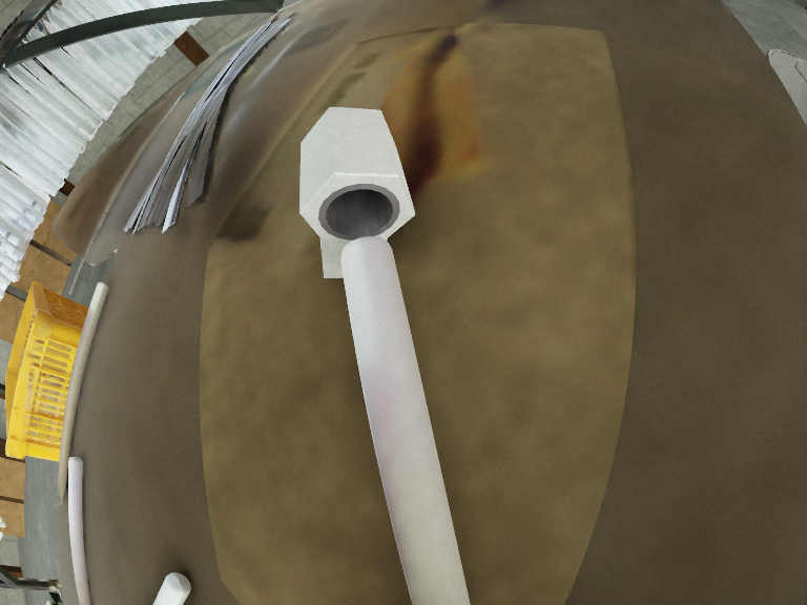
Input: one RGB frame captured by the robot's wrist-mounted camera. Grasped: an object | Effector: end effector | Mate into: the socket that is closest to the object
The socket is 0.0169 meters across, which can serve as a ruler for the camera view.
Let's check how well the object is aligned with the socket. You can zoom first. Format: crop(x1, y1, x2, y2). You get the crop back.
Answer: crop(210, 80, 550, 420)
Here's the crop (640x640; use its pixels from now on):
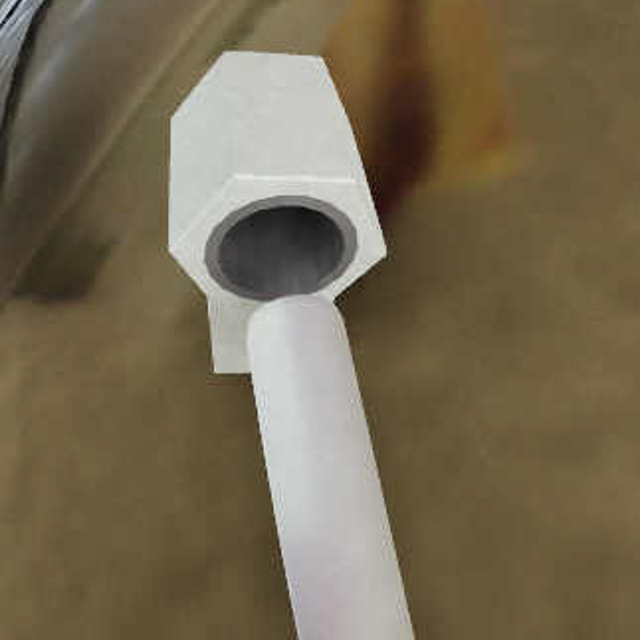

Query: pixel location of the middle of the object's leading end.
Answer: x=292, y=315

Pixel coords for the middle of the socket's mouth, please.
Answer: x=281, y=252

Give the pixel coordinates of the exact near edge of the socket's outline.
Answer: x=274, y=206

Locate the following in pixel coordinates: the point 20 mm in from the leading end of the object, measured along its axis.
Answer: x=321, y=469

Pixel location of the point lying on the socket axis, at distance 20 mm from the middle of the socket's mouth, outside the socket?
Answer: x=301, y=379

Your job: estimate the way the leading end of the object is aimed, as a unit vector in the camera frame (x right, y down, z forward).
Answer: [-0.21, -0.90, 0.37]

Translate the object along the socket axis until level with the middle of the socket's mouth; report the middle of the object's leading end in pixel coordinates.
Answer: x=282, y=249

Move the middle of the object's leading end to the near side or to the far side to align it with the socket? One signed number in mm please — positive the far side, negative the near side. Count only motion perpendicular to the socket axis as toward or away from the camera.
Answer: +1

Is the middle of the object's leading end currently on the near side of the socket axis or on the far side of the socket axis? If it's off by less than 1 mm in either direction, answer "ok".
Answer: ok

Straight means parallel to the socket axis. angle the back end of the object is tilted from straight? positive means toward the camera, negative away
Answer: -5°

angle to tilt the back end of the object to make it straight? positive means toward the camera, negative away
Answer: +5°

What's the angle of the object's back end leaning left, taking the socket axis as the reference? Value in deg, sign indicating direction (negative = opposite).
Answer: -1
